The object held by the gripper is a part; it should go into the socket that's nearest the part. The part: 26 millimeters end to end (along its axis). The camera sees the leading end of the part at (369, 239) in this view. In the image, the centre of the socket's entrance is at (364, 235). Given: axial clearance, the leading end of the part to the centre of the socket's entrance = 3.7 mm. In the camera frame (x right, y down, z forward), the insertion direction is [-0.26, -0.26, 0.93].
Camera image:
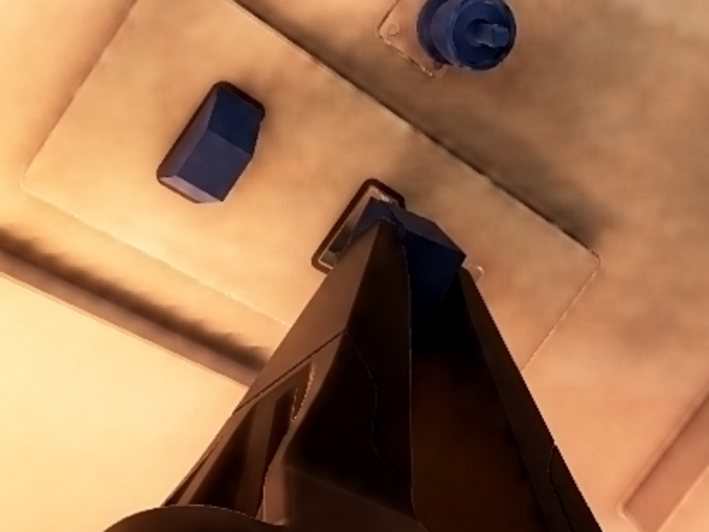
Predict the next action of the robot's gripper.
It's lined up and straight, so push it straight in.
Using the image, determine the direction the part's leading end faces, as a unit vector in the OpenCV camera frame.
[-0.25, -0.27, 0.93]
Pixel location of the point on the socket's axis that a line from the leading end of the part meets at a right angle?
(369, 242)
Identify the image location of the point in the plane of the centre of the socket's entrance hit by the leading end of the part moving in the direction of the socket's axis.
(364, 232)
